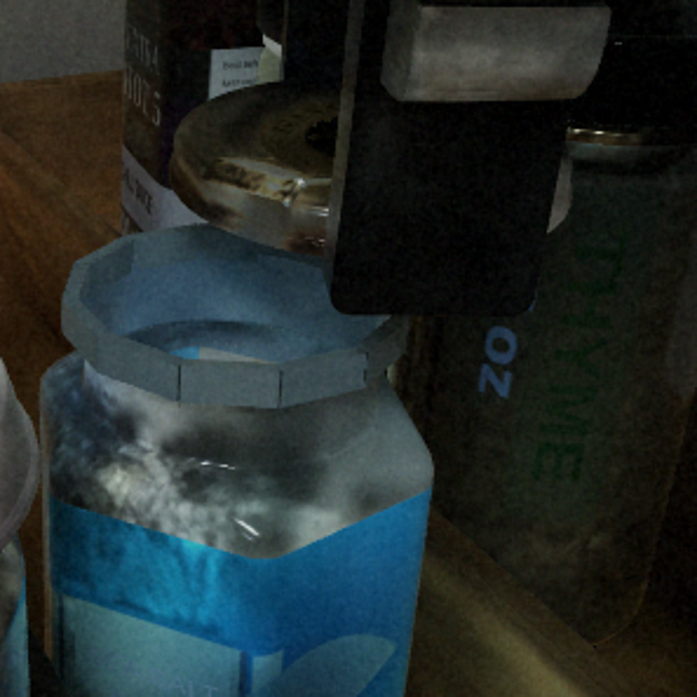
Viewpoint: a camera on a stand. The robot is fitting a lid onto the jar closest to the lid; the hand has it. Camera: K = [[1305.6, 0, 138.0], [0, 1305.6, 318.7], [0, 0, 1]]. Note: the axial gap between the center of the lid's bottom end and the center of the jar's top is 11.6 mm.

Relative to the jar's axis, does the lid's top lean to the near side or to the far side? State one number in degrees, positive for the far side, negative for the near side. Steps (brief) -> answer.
If it were straight, the lid would be seen about 70° from end-on
It's seen about 69° from end-on
Its top leans 70 - 69 = 1° to the near side, so its leading end points to the far side
Answer: -1
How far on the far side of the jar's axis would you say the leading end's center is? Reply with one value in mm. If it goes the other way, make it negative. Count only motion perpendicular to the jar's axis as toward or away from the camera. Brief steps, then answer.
Leading end at [365, 181], jar at [235, 287]
Gap along the axis ≈ 11.6 mm
Pushed straight on, it lands at [356, 266]
Its miss has a component of 30.4 px to the far side
Scale that way ≈ 3.31 px/mm
Offset = 30.4 / 3.31 = 9.2 mm
Answer: 9.2
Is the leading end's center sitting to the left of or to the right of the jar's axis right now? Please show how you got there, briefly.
Leading end at [365, 181], jar at [235, 287]
Gap along the axis ≈ 11.6 mm
Pushed straight on, it lands at [356, 266]
Its miss has a component of 119.3 px right
Scale that way ≈ 7.95 px/mm
Offset = 119.3 / 7.95 = 15.0 mm
Answer: right
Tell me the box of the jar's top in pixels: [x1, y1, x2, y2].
[64, 221, 409, 371]
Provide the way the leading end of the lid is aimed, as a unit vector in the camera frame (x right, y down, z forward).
[-0.01, 0.88, 0.47]
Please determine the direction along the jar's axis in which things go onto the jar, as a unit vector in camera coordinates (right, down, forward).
[-0.01, 0.89, 0.45]
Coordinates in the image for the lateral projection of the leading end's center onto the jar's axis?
[240, 200]
